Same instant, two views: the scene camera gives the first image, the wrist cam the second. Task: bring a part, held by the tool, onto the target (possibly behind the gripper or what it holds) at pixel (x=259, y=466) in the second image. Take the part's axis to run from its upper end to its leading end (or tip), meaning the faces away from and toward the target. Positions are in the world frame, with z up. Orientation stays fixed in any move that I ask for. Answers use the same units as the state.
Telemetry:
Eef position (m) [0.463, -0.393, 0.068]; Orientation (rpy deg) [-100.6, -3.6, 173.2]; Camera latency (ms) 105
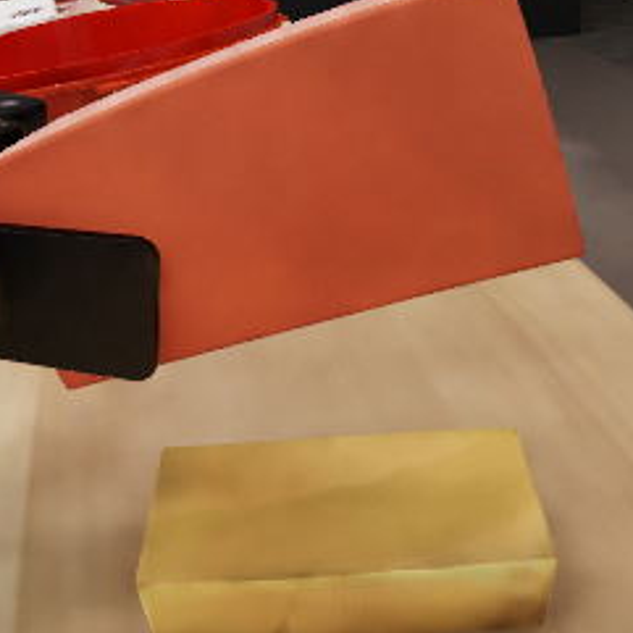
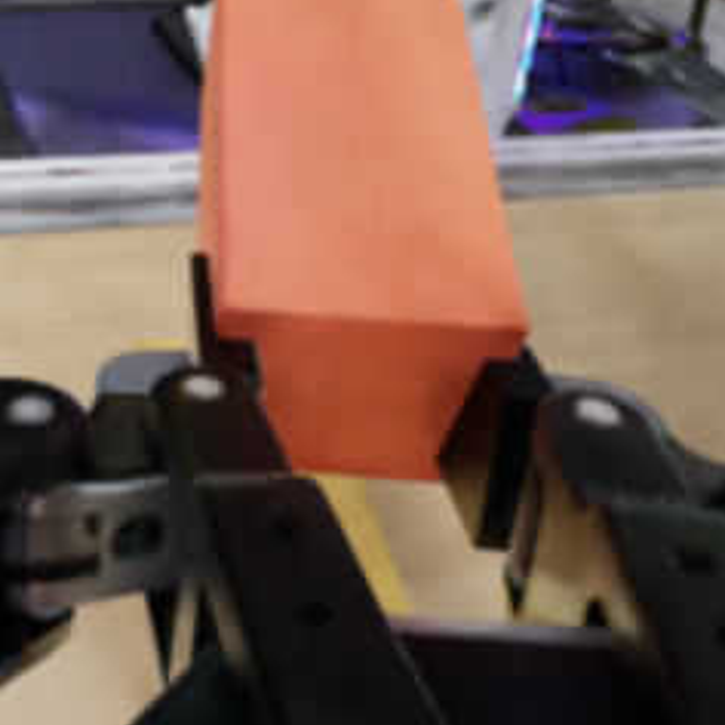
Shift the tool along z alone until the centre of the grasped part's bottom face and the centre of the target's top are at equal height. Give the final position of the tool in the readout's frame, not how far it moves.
[0.463, -0.393, 0.023]

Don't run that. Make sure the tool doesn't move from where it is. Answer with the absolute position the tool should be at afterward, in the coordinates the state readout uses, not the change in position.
[0.463, -0.393, 0.068]
